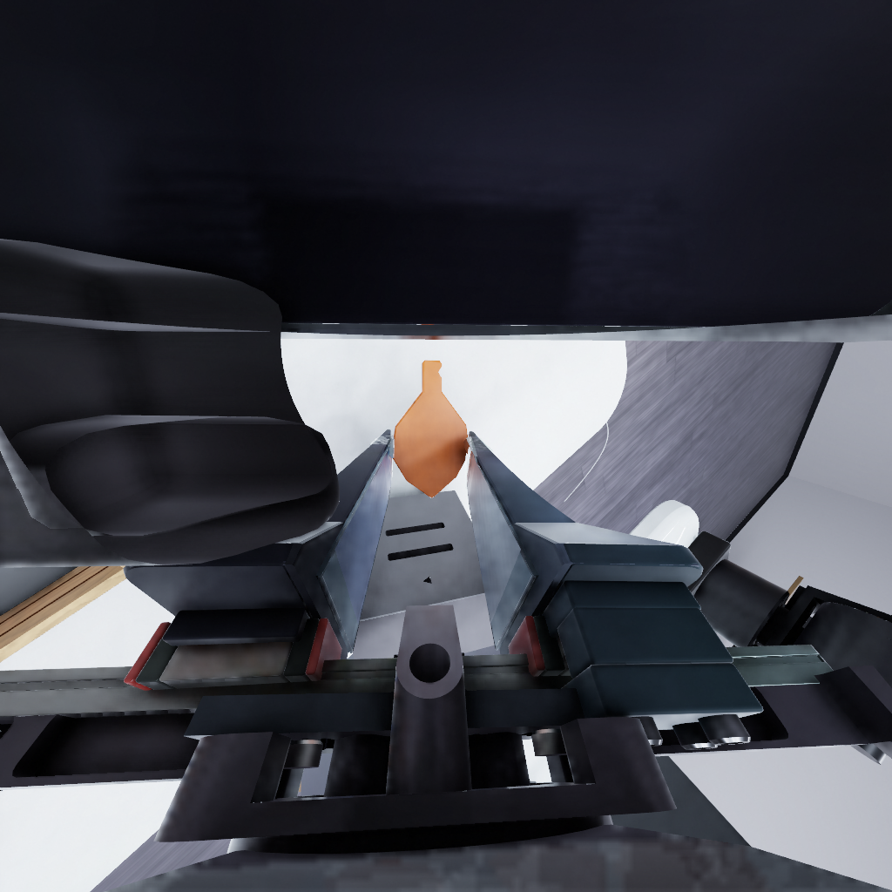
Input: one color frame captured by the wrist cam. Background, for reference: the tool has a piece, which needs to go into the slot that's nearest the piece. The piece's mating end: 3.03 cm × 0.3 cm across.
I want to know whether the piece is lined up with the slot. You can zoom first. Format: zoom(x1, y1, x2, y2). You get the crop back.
zoom(240, 290, 540, 590)
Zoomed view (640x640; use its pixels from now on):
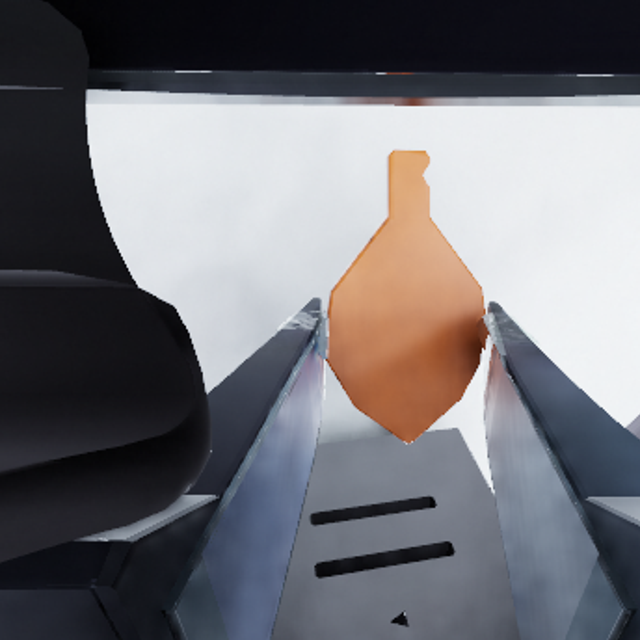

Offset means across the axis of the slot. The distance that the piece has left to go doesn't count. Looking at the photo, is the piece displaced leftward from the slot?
No

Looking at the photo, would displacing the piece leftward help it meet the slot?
Yes

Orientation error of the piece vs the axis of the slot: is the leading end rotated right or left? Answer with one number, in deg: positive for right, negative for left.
0.3

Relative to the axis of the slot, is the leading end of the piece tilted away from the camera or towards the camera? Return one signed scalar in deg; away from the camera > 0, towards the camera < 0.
-12.3

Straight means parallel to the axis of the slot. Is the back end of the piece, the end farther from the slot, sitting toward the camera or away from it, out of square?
Away from it

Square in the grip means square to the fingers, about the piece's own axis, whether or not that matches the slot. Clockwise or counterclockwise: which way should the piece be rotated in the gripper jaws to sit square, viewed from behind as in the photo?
Clockwise

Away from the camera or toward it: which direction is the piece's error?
Toward the camera.
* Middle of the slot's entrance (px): (386, 559)
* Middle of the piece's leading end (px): (408, 442)
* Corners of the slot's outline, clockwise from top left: (314, 563), (450, 540), (456, 554), (315, 579)
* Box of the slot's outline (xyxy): [314, 540, 456, 579]
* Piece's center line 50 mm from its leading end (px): (407, 192)
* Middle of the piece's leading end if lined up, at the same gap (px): (385, 437)
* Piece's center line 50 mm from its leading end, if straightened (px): (410, 197)
